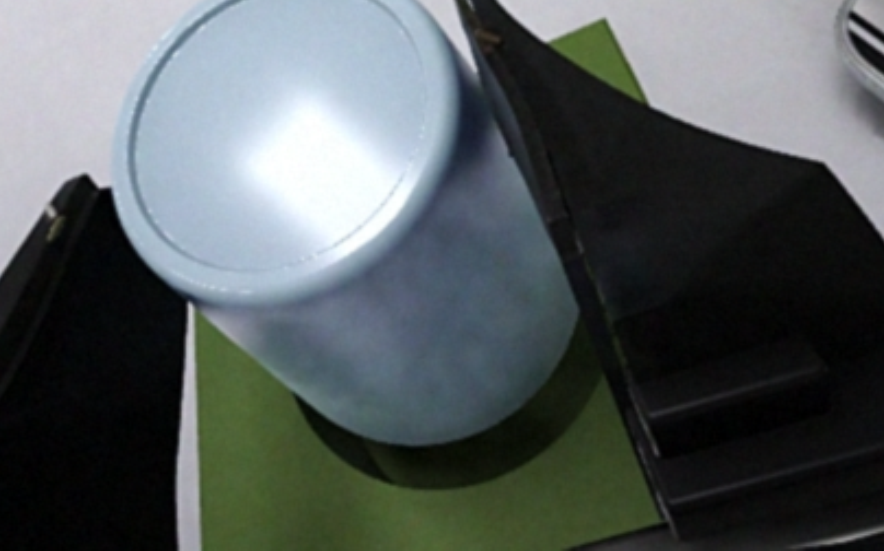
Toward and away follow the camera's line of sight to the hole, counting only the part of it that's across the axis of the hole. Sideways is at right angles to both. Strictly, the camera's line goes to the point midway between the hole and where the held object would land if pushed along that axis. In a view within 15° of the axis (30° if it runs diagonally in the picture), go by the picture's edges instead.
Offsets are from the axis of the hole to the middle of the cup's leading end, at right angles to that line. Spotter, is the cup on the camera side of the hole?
No
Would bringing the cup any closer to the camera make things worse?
No
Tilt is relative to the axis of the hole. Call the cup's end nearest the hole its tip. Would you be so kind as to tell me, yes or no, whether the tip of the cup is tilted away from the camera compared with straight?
Yes
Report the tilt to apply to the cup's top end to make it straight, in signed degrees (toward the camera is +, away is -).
-11°
